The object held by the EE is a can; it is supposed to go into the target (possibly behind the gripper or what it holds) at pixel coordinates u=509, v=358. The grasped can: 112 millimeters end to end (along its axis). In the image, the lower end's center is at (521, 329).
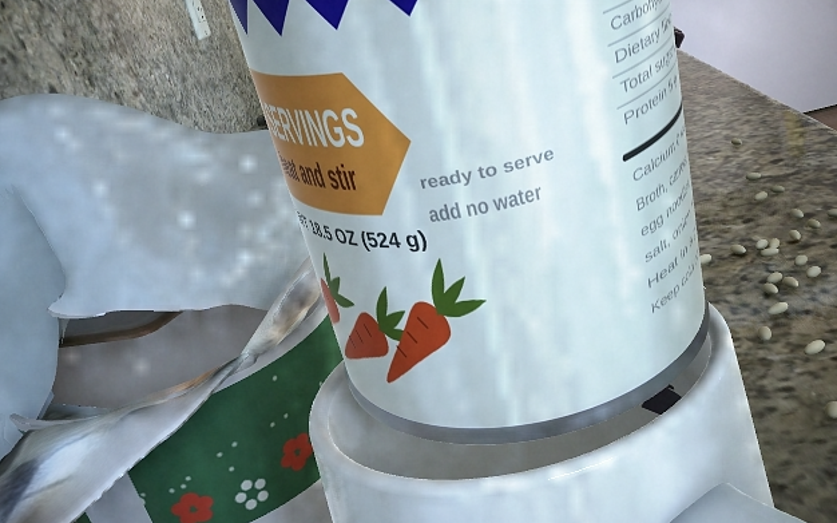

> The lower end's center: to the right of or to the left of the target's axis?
right
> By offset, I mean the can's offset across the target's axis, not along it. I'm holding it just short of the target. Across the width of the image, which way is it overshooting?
To the right.
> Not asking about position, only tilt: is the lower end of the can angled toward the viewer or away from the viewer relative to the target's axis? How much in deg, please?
away, 5.7°
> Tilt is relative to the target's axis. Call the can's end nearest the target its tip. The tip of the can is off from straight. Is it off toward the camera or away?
away
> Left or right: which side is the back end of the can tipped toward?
Right
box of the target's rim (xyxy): [321, 275, 710, 476]
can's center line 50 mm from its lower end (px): (470, 100)
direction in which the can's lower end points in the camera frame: [0.23, 0.88, 0.42]
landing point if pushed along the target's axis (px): (527, 353)
